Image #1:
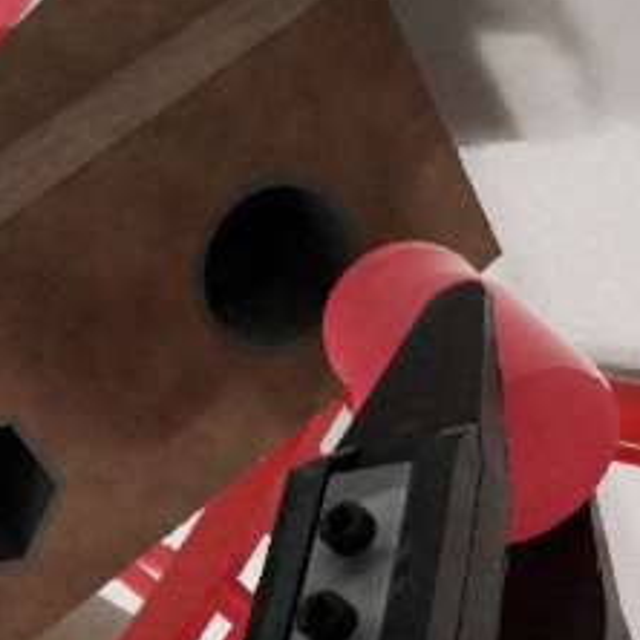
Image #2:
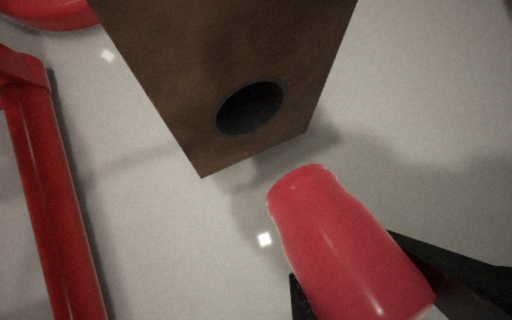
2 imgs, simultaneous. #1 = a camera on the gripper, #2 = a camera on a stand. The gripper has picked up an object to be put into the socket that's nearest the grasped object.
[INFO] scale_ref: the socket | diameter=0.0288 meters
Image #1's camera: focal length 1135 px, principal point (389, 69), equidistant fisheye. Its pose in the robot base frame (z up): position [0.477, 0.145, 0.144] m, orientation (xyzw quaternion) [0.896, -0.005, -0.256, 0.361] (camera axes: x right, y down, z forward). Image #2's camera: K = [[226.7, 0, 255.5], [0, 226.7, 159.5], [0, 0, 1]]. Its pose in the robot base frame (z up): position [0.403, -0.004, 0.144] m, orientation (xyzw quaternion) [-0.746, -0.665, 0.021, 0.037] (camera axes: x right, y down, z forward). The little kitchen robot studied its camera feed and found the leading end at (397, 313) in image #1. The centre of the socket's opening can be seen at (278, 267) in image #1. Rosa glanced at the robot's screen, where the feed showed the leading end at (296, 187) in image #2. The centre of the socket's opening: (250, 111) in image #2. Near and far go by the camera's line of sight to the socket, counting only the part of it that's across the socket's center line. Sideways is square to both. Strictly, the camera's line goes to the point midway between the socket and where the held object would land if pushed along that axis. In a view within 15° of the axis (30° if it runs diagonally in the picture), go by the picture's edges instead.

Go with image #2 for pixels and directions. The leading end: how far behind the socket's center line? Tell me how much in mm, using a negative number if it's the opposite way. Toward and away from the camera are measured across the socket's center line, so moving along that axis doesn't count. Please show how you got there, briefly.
Image #2: leading end at (296, 187), socket at (250, 111)
Image #1: leading end at (397, 313), socket at (278, 267)
Let g be the gap along the axis, d the offset away from image #2's camera, and s the offset to the right in image #2
s ≈ 0.2 mm
In image #2 it looks 29.8 mm out along the axis: 0.84 g + 0.54 d = 29.8
In image #1 it looks -1.9 mm across the axis (down is positive): -0.98 d - 0.2 s = -1.9
Solving: g = 34.3 mm, d = 1.9 mm
=> 1.9
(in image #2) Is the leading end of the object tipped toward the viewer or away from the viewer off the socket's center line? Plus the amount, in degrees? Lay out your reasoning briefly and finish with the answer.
If it were straight, the object would be seen about 79° from end-on
It's seen about 65° from end-on
Its rear end leans 79 - 65 = 14° toward the viewer, so its leading end points away from the viewer
=> Away, 14 degrees
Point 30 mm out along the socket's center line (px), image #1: (375, 316)
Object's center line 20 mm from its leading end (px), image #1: (455, 378)
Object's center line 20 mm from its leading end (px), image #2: (331, 241)
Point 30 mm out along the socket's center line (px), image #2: (289, 176)
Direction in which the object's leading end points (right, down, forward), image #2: [-0.40, -0.70, 0.59]
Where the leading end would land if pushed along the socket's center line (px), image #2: (252, 113)
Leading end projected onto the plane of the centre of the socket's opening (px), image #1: (284, 257)
